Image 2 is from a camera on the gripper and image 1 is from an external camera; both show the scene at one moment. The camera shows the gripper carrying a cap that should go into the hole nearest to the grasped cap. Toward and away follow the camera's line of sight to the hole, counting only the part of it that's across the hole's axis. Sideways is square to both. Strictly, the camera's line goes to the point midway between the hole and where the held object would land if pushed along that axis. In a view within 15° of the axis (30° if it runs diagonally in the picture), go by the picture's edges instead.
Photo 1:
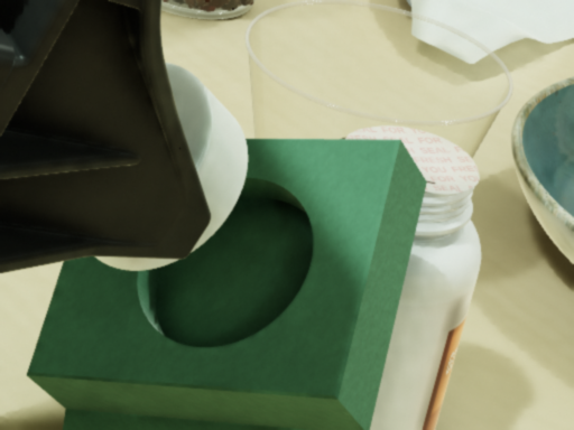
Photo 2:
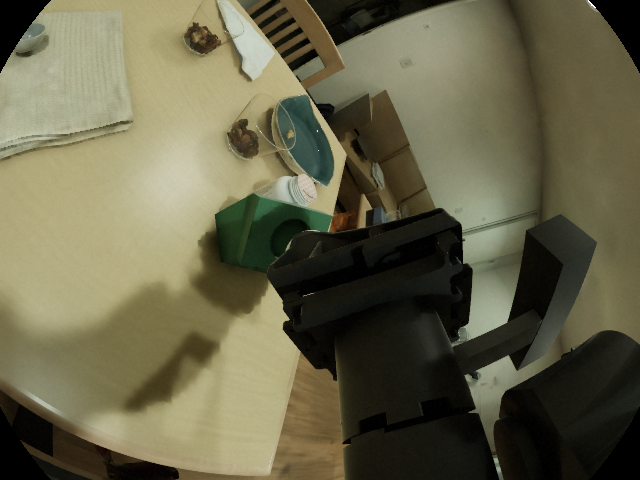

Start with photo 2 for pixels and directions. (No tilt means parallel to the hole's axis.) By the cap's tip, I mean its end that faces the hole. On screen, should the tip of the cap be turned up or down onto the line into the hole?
down

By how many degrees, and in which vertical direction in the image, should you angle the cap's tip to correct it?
3° down

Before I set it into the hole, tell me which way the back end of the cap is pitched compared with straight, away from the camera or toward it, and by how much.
Toward the camera by 3°

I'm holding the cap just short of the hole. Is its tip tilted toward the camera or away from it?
Away from the camera.

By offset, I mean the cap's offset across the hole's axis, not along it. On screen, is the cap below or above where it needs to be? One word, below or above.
above
